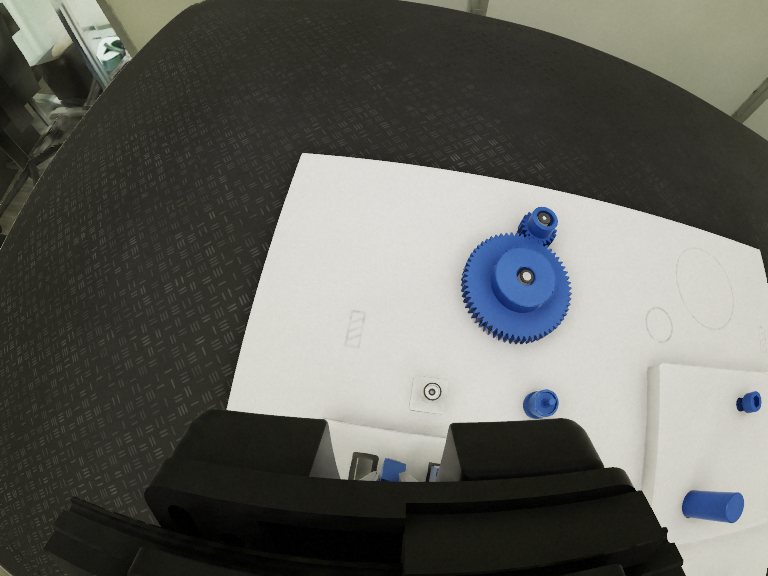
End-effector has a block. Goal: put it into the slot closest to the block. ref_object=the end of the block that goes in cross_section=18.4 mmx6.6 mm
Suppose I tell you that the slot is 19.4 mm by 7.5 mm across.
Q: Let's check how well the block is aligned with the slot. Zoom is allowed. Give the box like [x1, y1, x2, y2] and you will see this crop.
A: [300, 410, 420, 530]
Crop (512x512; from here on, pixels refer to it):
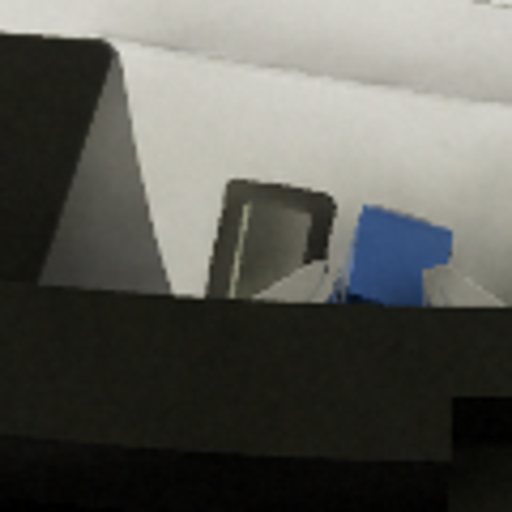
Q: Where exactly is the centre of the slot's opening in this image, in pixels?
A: [263, 292]
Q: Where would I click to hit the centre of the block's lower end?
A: [376, 289]
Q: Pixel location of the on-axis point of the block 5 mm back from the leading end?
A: [376, 299]
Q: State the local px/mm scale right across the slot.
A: 9.2
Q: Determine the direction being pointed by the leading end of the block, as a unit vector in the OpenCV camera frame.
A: [0.01, 0.25, 0.97]
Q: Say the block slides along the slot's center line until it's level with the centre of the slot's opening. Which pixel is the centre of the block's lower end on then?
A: [376, 287]
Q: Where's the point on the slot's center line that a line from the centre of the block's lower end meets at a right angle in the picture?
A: [262, 293]
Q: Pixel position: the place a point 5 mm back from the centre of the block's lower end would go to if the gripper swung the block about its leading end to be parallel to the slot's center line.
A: [376, 294]
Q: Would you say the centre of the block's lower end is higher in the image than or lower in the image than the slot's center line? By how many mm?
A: 1 mm higher
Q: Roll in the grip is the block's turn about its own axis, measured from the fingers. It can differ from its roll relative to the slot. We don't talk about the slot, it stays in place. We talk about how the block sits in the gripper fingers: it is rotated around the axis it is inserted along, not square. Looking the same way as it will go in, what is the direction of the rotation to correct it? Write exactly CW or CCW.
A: CCW
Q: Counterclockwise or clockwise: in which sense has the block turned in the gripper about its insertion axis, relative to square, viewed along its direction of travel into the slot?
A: Clockwise
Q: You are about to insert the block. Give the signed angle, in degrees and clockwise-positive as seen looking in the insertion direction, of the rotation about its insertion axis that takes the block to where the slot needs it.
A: -8°
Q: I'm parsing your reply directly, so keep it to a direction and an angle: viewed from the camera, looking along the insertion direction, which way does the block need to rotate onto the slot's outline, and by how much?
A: counterclockwise 8°
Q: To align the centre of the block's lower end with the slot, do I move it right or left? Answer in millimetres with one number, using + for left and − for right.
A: 12
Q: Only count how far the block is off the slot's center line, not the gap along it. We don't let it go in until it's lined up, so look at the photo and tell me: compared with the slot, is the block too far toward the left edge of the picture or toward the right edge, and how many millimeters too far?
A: Toward the right edge, 12 mm
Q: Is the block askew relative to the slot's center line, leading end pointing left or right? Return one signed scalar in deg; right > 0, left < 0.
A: 0
